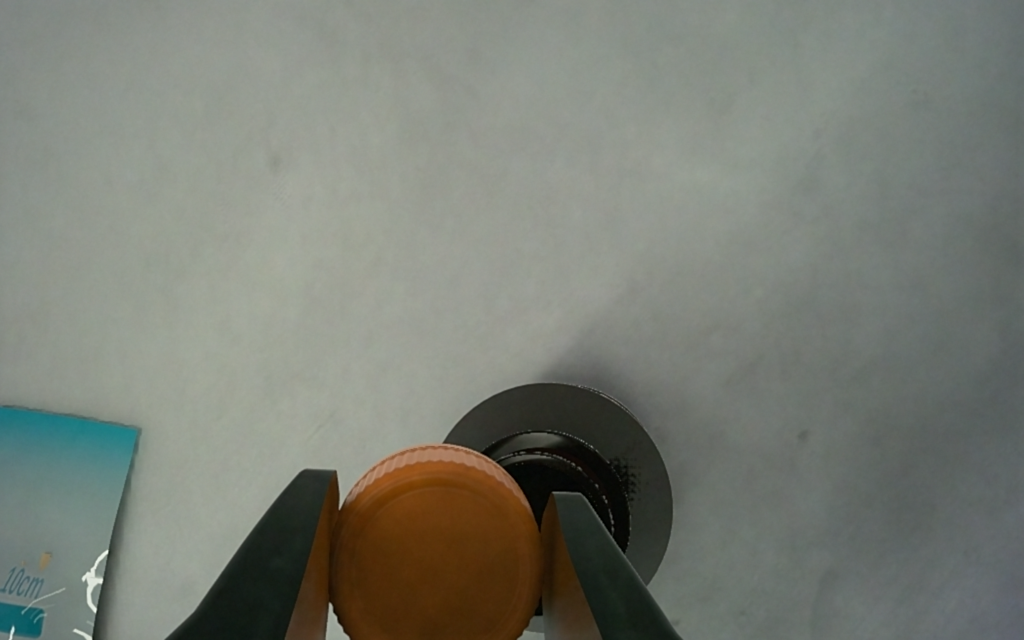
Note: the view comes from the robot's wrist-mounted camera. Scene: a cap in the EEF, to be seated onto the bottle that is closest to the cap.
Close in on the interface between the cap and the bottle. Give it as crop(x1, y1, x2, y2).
crop(140, 70, 710, 640)
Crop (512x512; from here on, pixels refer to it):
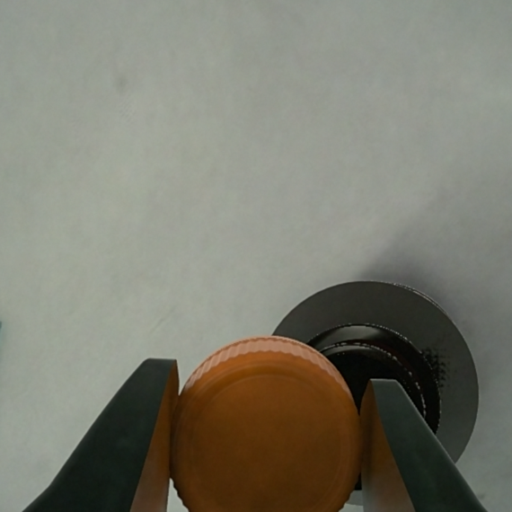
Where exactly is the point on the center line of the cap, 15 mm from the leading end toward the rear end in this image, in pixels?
[266, 448]
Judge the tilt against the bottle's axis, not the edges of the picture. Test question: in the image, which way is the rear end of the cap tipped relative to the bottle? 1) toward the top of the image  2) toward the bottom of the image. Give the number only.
2
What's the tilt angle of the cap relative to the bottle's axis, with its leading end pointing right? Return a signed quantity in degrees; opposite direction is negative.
-11
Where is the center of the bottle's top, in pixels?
[351, 417]
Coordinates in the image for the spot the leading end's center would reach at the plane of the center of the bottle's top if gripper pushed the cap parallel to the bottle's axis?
[270, 421]
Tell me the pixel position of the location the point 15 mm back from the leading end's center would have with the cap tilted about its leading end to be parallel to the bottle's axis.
[247, 442]
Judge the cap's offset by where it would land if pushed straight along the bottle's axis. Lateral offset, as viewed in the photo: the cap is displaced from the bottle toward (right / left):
Left
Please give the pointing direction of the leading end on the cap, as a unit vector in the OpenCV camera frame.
[-0.08, 0.01, 1.00]
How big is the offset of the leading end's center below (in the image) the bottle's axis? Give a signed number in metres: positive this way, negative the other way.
0.001
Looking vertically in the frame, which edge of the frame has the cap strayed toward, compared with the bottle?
The bottom edge
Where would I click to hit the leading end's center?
[265, 426]
